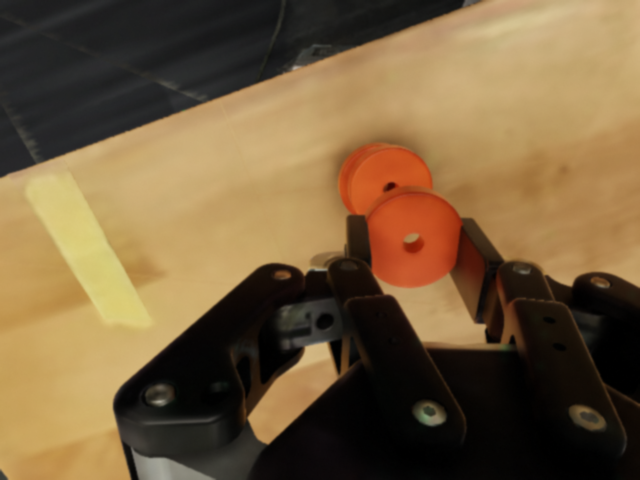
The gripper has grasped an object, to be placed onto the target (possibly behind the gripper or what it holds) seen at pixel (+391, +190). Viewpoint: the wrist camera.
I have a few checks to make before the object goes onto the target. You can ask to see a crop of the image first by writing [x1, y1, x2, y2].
[290, 110, 500, 320]
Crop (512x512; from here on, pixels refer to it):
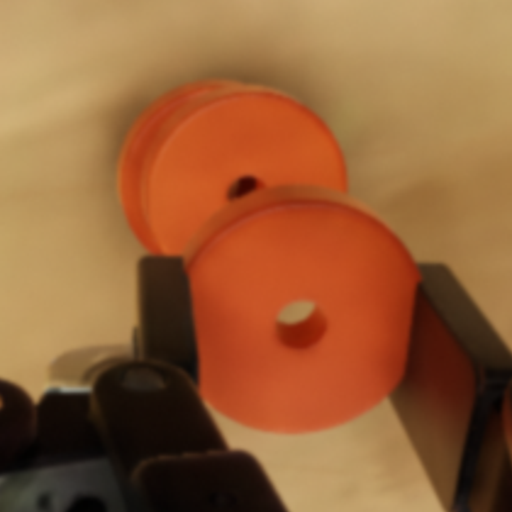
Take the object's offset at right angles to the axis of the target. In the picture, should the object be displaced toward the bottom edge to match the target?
No
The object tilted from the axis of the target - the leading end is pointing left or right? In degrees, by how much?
right, 5 deg
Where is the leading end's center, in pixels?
[288, 298]
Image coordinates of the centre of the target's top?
[248, 195]
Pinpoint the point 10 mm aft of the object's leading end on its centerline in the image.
[298, 323]
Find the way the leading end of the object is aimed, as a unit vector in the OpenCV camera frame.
[0.03, -0.37, 0.93]
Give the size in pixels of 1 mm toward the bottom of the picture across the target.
5.4
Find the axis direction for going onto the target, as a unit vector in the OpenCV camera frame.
[-0.06, -0.35, 0.94]
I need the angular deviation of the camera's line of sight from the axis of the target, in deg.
19 deg
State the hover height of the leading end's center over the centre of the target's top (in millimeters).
34 mm
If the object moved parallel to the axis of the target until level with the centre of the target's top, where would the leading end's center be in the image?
[243, 235]
